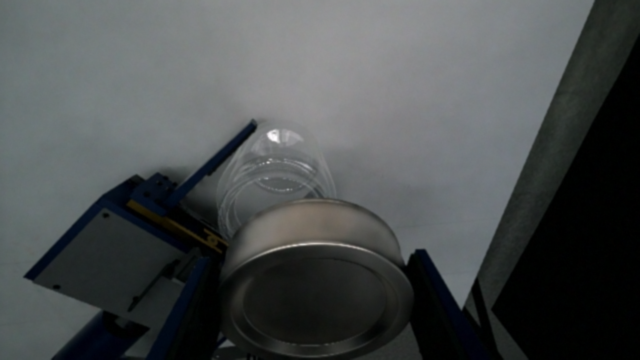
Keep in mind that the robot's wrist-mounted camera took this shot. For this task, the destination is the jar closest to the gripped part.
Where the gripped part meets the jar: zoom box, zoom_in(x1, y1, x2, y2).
zoom_in(160, 90, 430, 360)
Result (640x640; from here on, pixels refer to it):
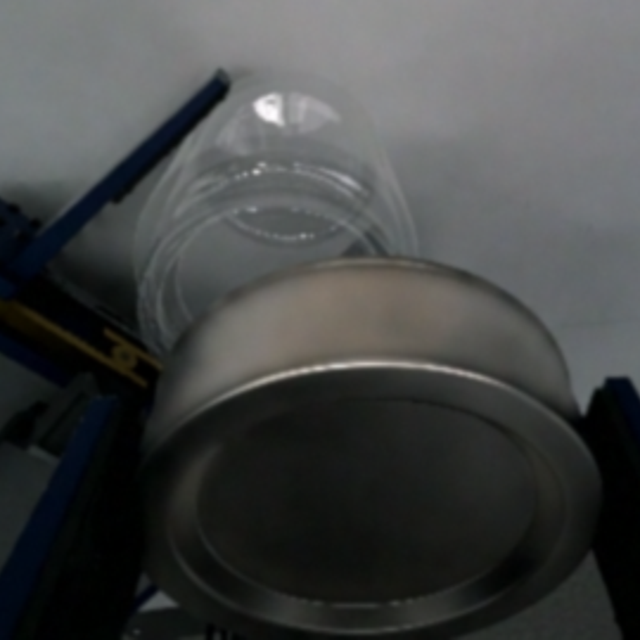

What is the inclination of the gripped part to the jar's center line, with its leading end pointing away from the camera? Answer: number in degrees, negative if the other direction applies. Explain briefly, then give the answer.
Leading end at [366, 423]
20 mm back along its center line: [369, 535]
If it were straight, that would be at [379, 531]
The difference has a component of 3.2 px farther from the camera
At about 4.25 px/mm, that's 3.2 / 4.25 = 0.8 mm
Its rear end leans asin(0.8 / 20) = 2° that way, so its leading end points closer to the camera
Answer: -2

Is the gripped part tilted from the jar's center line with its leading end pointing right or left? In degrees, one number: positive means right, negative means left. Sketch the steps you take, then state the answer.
Leading end at [366, 423]
20 mm back along its center line: [369, 535]
If it were straight, that would be at [379, 531]
The difference has a component of 10.0 px left
At about 6.76 px/mm, that's 10.0 / 6.76 = 1.5 mm
Its rear end leans asin(1.5 / 20) = 4° that way, so its leading end points right
Answer: 4

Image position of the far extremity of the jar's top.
[281, 419]

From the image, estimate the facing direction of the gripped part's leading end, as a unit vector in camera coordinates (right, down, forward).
[-0.04, -0.48, 0.88]

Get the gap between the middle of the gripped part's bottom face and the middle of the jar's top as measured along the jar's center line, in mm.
30.7 mm

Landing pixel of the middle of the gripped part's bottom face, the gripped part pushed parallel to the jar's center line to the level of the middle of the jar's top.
[354, 317]

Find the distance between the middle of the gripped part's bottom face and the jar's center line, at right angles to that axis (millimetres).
17.8 mm
